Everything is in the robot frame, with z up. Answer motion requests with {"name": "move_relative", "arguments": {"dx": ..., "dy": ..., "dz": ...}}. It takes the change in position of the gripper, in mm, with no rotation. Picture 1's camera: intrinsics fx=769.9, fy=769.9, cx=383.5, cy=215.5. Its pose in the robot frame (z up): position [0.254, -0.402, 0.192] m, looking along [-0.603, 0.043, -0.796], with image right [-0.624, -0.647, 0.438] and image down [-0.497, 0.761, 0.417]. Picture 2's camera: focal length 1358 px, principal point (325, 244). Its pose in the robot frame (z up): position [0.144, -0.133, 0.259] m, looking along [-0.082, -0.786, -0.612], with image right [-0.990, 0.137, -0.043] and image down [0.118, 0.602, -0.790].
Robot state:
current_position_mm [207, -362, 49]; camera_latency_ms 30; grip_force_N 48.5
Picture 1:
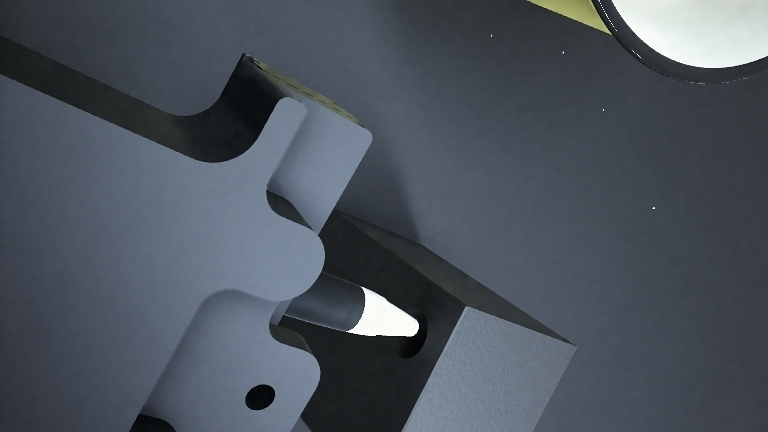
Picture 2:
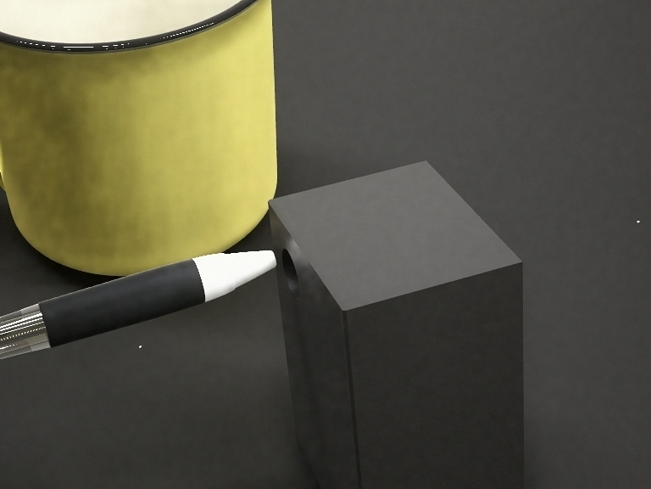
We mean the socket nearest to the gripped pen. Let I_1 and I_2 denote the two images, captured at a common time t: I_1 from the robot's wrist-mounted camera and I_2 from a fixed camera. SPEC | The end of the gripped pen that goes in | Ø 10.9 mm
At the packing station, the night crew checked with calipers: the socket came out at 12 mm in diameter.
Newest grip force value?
48.5 N
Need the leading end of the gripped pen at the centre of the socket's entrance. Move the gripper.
{"name": "move_relative", "arguments": {"dx": -3, "dy": 2, "dz": -3}}
